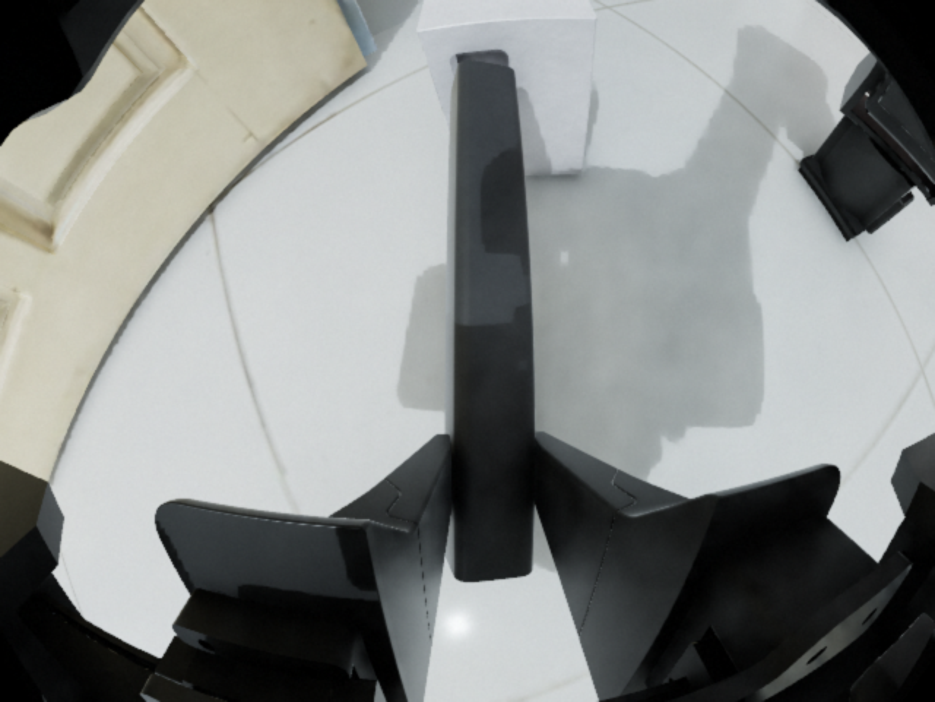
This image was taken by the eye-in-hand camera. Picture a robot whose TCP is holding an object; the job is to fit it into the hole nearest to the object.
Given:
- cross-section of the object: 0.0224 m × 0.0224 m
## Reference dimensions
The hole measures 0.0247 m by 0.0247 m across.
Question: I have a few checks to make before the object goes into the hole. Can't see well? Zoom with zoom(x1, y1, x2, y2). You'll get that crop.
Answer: zoom(330, 0, 640, 310)
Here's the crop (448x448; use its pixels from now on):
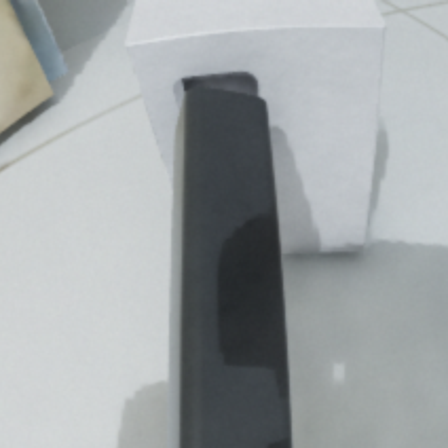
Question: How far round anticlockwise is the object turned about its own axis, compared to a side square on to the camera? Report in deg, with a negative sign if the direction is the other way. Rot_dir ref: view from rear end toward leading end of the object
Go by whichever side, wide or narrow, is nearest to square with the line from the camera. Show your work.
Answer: Across its leading end, its midline runs from (179, 112) to (258, 125)
Square to the camera, that would run from (178, 119) to (260, 118)
So it's rolled about 15° clockwise
=> -15
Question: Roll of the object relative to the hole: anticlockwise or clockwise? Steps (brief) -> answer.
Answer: Across its leading end, its midline runs from (179, 112) to (258, 125)
Matched to the hole, that would run from (179, 122) to (260, 114)
So it's rolled about 21° clockwise
=> clockwise
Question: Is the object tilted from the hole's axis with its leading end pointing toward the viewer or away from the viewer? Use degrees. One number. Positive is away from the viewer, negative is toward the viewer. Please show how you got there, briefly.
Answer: If it were straight, the object would be seen about 37° from end-on
It's seen about 41° from end-on
Its rear end leans 41 - 37 = 4° away from the viewer, so its leading end points toward the viewer
=> -4
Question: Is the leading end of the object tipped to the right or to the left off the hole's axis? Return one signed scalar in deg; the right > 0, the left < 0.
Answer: -1
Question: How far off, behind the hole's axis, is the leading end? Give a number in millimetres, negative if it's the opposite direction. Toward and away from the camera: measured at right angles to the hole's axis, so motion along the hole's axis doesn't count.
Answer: -6.4
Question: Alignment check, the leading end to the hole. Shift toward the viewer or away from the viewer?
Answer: away
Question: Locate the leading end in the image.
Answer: (219, 118)
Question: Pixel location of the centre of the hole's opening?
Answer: (218, 105)
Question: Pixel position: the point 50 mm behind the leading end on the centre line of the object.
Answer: (223, 259)
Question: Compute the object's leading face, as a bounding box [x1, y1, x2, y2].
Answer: [172, 82, 270, 150]
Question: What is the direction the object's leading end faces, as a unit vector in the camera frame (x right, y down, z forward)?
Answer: [0.00, -0.99, 0.15]
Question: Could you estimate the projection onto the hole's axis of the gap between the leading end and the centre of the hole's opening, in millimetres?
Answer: 15.3 mm
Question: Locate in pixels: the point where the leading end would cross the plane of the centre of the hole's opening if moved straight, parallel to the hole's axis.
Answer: (219, 89)
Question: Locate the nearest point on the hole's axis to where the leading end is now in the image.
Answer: (218, 135)
